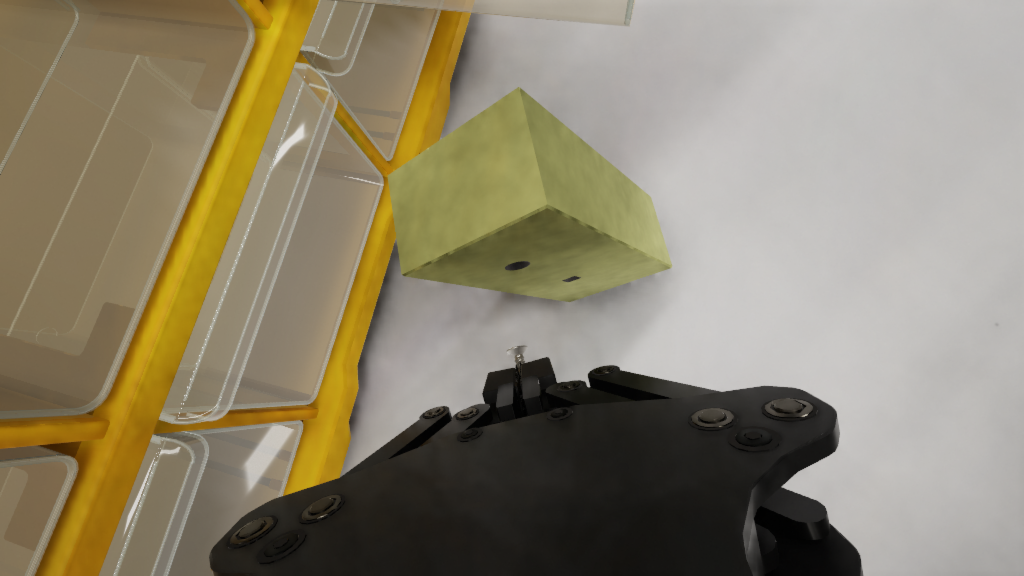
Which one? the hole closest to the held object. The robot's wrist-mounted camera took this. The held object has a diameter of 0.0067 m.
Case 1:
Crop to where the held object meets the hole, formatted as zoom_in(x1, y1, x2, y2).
zoom_in(420, 210, 600, 390)
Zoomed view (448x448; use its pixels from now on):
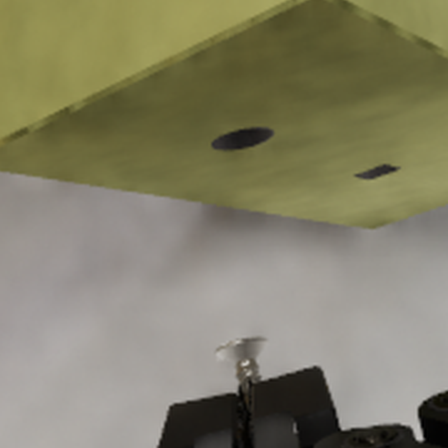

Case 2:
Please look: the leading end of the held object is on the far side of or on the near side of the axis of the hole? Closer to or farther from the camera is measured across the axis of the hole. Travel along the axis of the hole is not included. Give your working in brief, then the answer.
Leading end at [241, 344], hole at [242, 139]
Gap along the axis ≈ 27.0 mm
Pushed straight in, it lands at [200, 141]
Its miss has a component of 6.4 px to the near side
Scale that way ≈ 2.29 px/mm
Offset = 6.4 / 2.29 = 2.8 mm
Final answer: Near side

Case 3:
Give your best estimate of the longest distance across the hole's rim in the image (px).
59 px

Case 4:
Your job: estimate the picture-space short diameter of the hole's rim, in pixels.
18 px

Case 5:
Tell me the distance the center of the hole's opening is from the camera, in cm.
14.7 cm

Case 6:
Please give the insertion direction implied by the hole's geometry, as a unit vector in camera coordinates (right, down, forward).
[-0.20, -0.95, 0.25]
